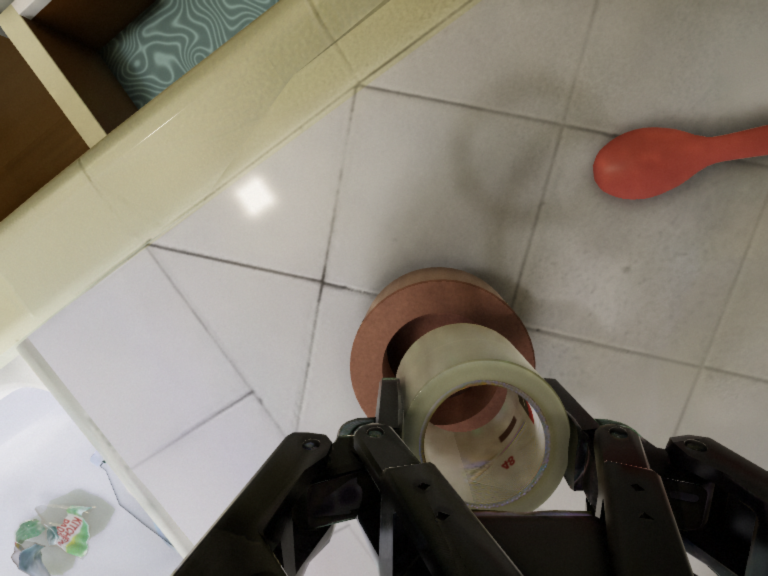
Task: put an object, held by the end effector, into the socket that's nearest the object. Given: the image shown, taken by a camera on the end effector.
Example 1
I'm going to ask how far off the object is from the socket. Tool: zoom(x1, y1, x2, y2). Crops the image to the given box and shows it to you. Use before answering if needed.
zoom(380, 210, 640, 470)
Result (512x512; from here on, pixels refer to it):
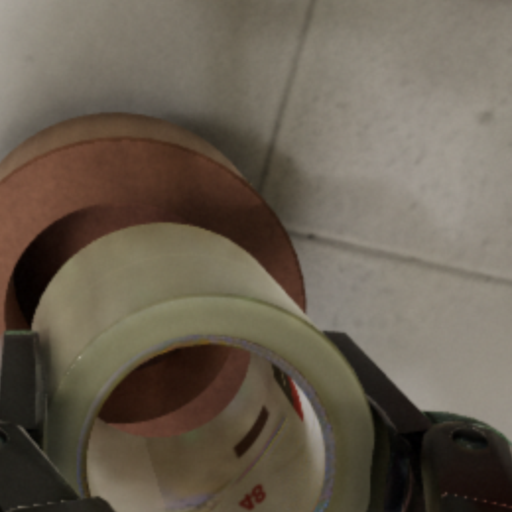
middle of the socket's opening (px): x=120, y=316
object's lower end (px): x=159, y=350
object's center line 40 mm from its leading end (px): x=195, y=439
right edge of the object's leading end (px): x=290, y=327
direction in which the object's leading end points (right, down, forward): [0.02, -0.14, 0.99]
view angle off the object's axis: 23 deg
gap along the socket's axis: 2.4 cm
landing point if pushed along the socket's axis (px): x=150, y=309
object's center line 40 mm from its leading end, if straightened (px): x=181, y=448

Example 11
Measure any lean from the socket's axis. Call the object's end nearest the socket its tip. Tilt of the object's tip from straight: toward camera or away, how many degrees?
Away, 2°

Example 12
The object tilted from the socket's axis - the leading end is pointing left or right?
left

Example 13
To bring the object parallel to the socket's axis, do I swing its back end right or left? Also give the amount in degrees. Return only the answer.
left, 4 deg
